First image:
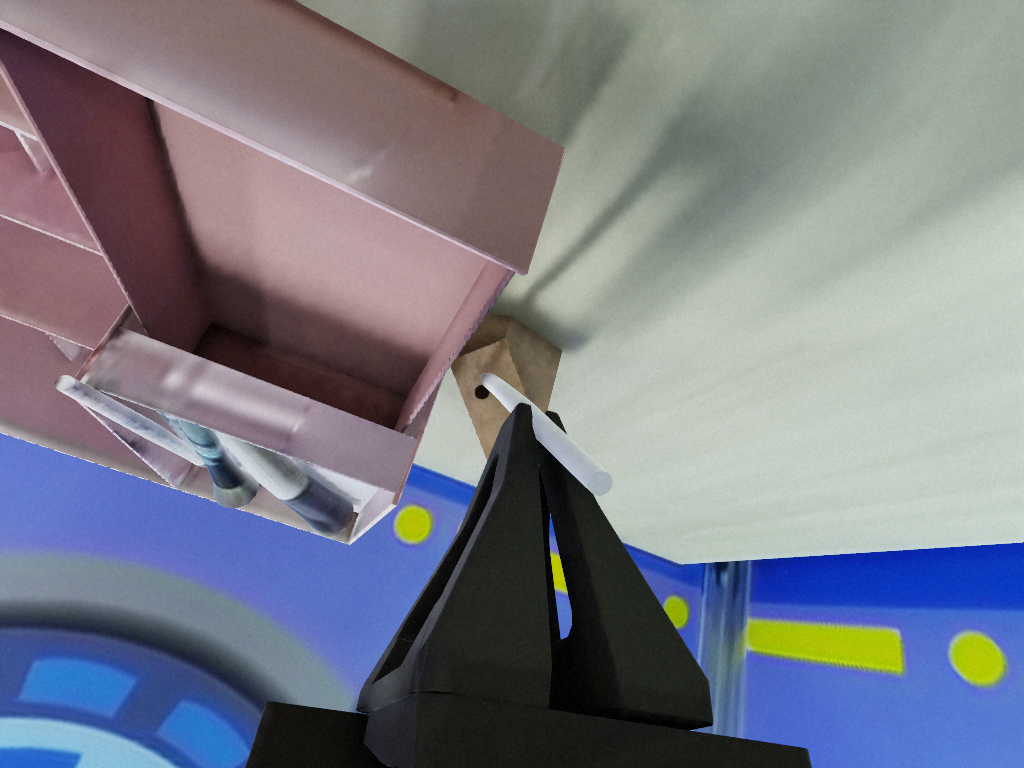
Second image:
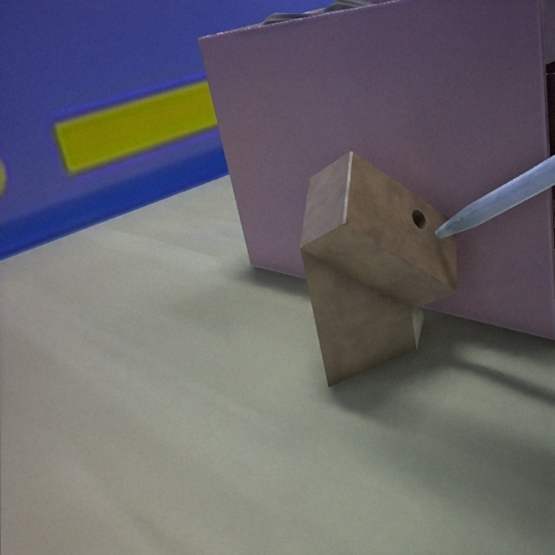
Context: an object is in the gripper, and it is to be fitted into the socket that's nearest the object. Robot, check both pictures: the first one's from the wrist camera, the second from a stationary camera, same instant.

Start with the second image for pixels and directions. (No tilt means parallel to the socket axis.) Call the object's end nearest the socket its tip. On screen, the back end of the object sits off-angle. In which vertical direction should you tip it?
Down
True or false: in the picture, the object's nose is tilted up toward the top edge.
False
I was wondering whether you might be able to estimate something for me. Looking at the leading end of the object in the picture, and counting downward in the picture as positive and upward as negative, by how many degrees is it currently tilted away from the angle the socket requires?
+4°
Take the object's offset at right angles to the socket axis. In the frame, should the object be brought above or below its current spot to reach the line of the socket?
Above
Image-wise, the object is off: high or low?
Low
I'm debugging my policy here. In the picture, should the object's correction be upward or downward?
Upward
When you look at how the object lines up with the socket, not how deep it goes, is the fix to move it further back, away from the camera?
No
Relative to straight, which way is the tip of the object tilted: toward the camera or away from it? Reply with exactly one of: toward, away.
away
